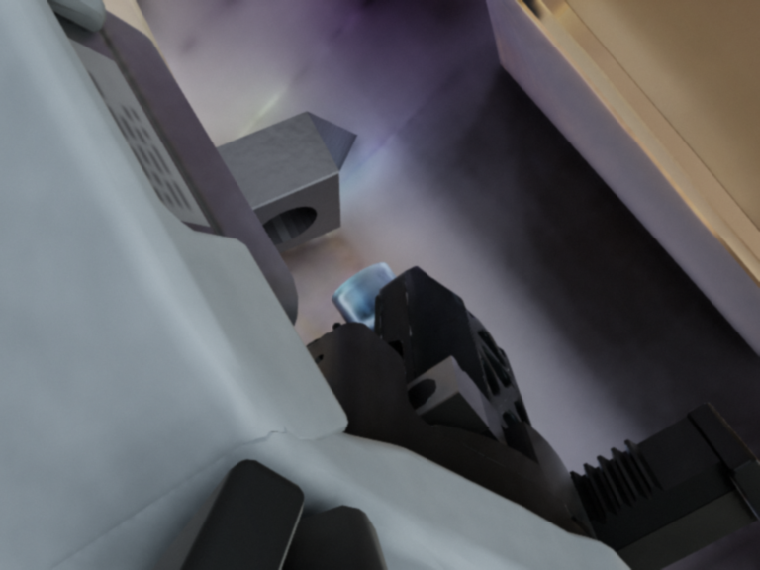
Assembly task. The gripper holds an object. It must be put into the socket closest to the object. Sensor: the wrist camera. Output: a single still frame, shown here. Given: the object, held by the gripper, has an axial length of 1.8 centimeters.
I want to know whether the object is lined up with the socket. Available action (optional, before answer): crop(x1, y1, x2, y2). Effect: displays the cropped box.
crop(180, 120, 400, 340)
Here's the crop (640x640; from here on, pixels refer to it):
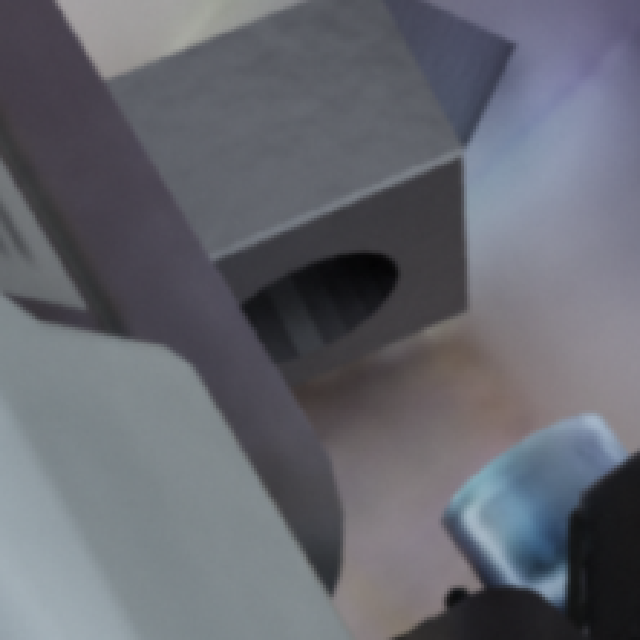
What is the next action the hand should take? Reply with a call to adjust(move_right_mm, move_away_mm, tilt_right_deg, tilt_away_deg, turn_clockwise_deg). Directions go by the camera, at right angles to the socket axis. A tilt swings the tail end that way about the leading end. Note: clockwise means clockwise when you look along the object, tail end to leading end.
adjust(-10.8, 4.8, -7, 1, 0)
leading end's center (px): (522, 472)
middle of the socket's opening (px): (307, 311)
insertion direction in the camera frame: [-0.45, -0.85, 0.28]
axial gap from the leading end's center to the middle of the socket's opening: 25.7 mm
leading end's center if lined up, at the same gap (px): (423, 540)
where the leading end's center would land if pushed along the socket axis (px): (400, 241)
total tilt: 7°
